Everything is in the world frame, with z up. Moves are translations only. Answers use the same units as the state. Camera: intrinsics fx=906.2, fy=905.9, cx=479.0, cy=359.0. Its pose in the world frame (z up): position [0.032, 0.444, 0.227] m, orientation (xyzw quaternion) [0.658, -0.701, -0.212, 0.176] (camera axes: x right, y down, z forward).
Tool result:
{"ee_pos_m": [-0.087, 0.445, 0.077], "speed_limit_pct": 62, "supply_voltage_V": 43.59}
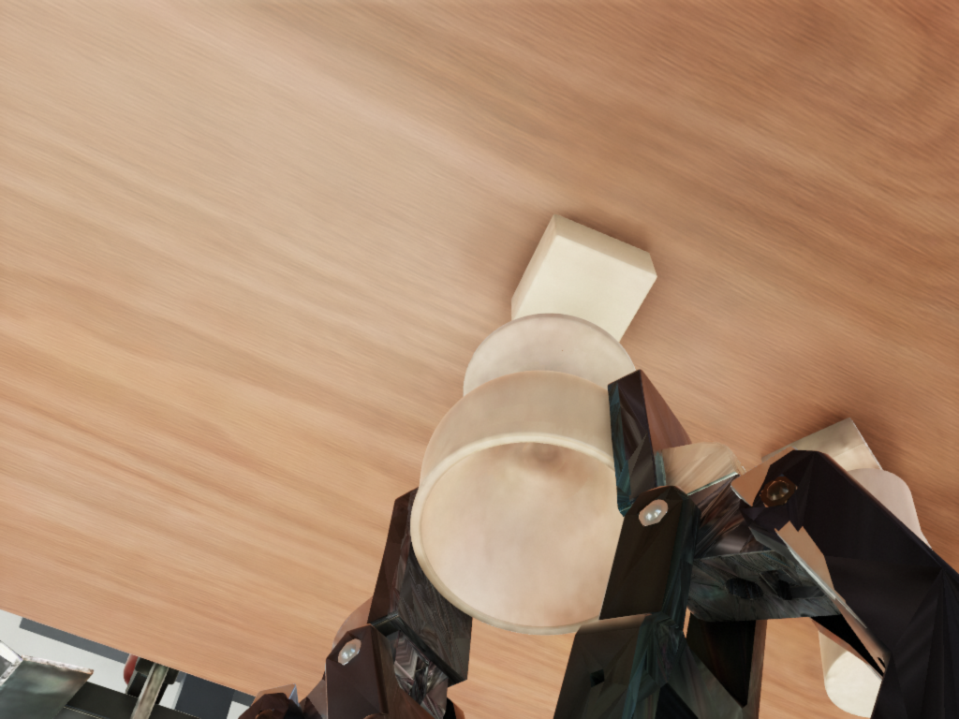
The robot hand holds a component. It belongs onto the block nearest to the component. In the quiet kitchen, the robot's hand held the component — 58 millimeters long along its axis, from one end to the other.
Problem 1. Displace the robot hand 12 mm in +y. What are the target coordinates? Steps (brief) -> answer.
Now at [-0.087, 0.445, 0.077]
Move by [0.000, 0.012, 0.000]
x: -0.087 + 0.000 = -0.087
y: 0.445 + 0.012 = 0.457
z: 0.077 + 0.000 = 0.077
Final answer: [-0.087, 0.457, 0.077]

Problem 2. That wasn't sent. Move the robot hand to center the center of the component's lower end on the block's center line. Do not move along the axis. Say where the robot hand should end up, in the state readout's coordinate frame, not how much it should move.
[-0.080, 0.435, 0.077]
